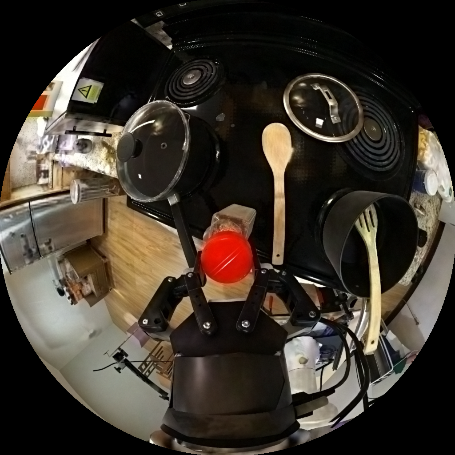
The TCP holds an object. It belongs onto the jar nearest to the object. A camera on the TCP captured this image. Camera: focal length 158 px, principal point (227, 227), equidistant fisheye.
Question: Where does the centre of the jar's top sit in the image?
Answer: (220, 242)
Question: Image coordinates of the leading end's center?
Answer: (227, 254)
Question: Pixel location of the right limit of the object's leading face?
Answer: (251, 254)
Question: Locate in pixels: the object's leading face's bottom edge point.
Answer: (227, 275)
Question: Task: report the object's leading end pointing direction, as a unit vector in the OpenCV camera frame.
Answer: [0.03, -0.22, 0.97]
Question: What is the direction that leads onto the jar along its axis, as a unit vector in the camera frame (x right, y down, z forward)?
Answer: [0.29, -0.27, 0.92]
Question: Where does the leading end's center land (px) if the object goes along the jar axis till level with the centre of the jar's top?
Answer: (232, 246)
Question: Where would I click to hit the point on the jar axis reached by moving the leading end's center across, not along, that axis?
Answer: (212, 249)
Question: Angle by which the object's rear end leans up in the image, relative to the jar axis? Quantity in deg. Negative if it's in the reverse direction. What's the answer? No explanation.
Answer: +3
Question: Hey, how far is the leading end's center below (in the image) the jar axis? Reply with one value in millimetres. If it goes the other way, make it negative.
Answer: +3
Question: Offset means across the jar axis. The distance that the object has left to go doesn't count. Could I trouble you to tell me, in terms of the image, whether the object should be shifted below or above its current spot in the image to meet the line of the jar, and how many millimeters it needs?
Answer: Above, 3 mm
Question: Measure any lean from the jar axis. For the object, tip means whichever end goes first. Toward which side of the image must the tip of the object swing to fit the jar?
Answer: Right
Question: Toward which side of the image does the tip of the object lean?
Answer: Left
